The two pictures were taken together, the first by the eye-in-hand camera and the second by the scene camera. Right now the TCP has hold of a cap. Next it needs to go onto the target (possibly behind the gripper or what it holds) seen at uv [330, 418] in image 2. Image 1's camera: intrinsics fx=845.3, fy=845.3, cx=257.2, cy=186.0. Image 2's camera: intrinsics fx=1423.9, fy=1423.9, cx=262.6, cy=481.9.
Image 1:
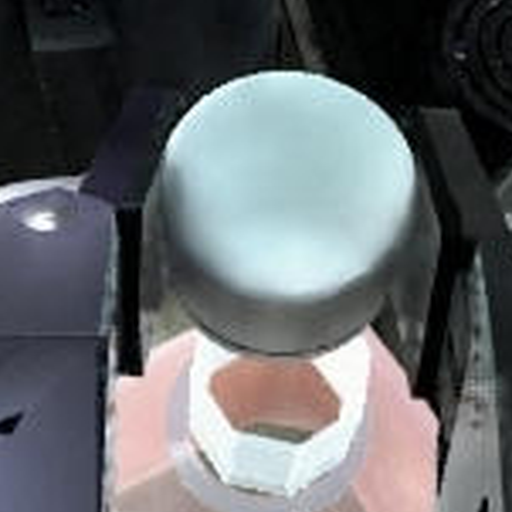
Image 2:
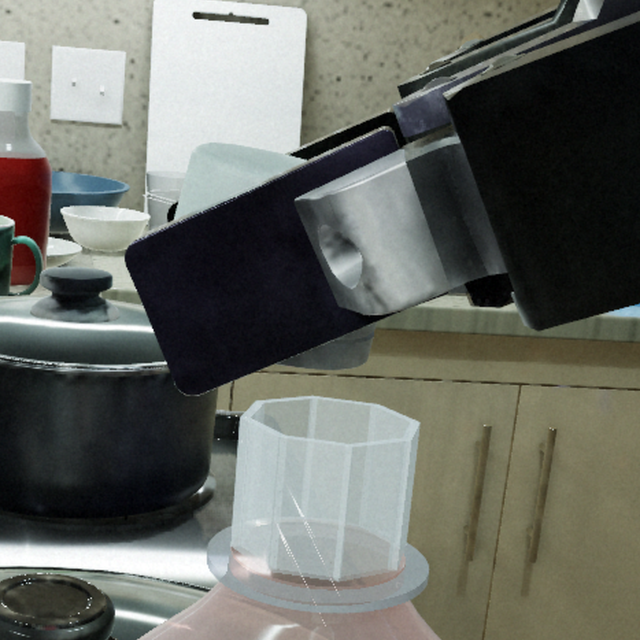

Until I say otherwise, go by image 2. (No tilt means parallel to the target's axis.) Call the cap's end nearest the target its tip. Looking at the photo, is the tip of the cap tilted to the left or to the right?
To the left.
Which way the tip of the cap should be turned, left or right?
It should be turned to the right.
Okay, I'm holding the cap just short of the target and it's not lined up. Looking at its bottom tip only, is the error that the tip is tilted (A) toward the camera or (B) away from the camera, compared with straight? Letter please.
B
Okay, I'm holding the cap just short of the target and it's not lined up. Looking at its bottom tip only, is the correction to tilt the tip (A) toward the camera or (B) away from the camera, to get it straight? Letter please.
A
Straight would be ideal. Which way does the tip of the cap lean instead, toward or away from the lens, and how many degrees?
Away from the lens, 2°
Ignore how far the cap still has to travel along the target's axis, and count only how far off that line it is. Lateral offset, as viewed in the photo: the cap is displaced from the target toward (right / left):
Left
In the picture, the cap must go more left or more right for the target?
More right
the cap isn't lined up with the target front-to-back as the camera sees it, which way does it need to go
back, away from the camera
